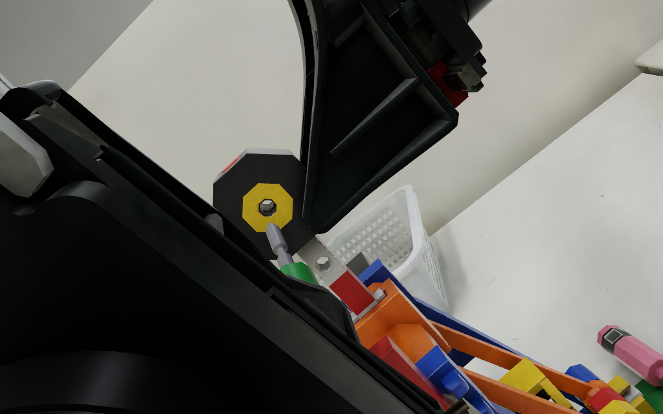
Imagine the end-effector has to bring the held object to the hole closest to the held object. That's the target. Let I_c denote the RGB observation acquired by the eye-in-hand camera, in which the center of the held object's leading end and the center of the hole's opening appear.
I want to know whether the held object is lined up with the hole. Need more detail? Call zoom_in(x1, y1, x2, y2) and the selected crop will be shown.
zoom_in(220, 190, 330, 300)
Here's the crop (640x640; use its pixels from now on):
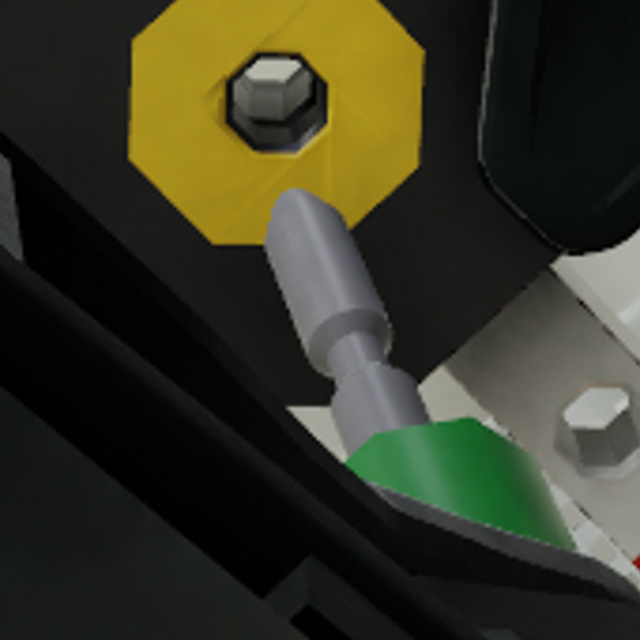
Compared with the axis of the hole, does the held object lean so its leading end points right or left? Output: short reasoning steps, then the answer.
Leading end at [292, 203]
30 mm back along its center line: [405, 476]
If it were straight, that would be at [307, 309]
The difference has a component of 96.6 px right
At about 15.79 px/mm, that's 96.6 / 15.79 = 6.1 mm
Its back end leans asin(6.1 / 30) = 12° that way, so its leading end points left
Final answer: left
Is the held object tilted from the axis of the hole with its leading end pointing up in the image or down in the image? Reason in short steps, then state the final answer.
Leading end at [292, 203]
30 mm back along its center line: [405, 476]
If it were straight, that would be at [307, 309]
The difference has a component of 185.1 px down in the image
At about 15.16 px/mm, that's 185.1 / 15.16 = 12.2 mm
Its back end leans asin(12.2 / 30) = 24° that way, so its leading end points up in the image
Final answer: up
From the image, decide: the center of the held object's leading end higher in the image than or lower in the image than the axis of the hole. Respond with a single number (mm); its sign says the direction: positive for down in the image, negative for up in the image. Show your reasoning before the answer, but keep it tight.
Leading end at [292, 203], hole at [277, 103]
Gap along the axis ≈ 16.2 mm
Pushed straight in, it lands at [285, 156]
Its miss has a component of 52.4 px down in the image
Scale that way ≈ 12.82 px/mm
Offset = 52.4 / 12.82 = 4.1 mm
Final answer: 4.1
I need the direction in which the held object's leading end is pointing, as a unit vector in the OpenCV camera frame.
[-0.33, -0.56, 0.76]
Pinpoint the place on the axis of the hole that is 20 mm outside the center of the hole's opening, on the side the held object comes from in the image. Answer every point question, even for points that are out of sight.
[285, 158]
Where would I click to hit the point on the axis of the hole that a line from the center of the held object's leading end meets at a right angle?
[283, 147]
